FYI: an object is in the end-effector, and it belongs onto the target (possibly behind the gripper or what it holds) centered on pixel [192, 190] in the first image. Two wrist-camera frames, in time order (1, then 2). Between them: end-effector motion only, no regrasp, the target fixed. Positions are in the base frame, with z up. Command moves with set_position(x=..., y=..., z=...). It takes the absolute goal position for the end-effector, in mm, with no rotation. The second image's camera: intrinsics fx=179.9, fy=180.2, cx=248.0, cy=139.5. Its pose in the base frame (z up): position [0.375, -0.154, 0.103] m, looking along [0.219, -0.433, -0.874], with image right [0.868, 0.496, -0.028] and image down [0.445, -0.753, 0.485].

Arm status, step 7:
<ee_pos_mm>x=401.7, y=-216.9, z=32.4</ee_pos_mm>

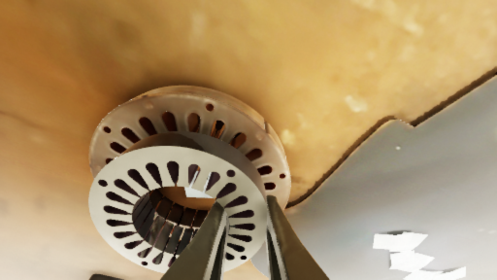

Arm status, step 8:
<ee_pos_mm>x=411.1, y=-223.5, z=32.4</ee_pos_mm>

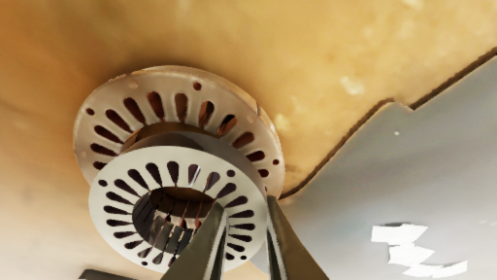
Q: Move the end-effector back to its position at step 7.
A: set_position(x=401.7, y=-216.9, z=32.4)
